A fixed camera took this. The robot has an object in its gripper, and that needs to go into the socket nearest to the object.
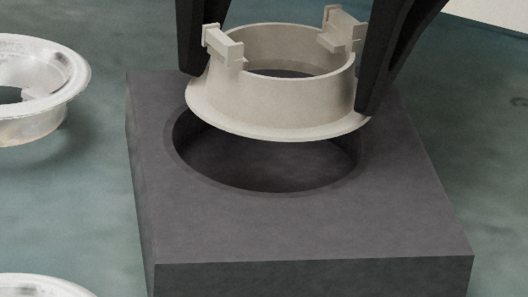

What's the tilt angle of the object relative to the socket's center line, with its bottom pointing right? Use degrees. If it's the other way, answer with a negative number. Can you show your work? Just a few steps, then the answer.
Bottom at (279, 100)
20 mm back along its center line: (283, 44)
If it were straight, that would be at (284, 46)
The difference has a component of 0.8 px left
At about 3.14 px/mm, that's 0.8 / 3.14 = 0.3 mm
Its rear end leans asin(0.3 / 20) = 1° that way, so its bottom points right
Final answer: 1

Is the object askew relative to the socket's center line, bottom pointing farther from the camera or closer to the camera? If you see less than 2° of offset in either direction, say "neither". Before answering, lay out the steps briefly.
If it were straight, the object would be seen about 60° from end-on
It's seen about 64° from end-on
Its rear end leans 64 - 60 = 4° farther from the camera, so its bottom points closer to the camera
Final answer: closer

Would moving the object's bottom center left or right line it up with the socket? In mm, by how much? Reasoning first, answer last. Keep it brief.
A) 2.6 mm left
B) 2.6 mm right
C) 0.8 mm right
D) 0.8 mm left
Bottom at (279, 100), socket at (267, 138)
Gap along the axis ≈ 14.6 mm
Pushed straight in, it lands at (275, 138)
Its miss has a component of 7.9 px right
Scale that way ≈ 3.0 px/mm
Offset = 7.9 / 3.0 = 2.6 mm
Final answer: A

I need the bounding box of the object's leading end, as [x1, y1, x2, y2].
[184, 61, 374, 144]

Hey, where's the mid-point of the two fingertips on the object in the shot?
(274, 93)

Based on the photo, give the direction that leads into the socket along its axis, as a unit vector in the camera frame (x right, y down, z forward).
[-0.01, 0.81, 0.59]

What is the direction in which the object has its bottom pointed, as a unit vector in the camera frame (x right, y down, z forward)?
[-0.01, 0.86, 0.52]
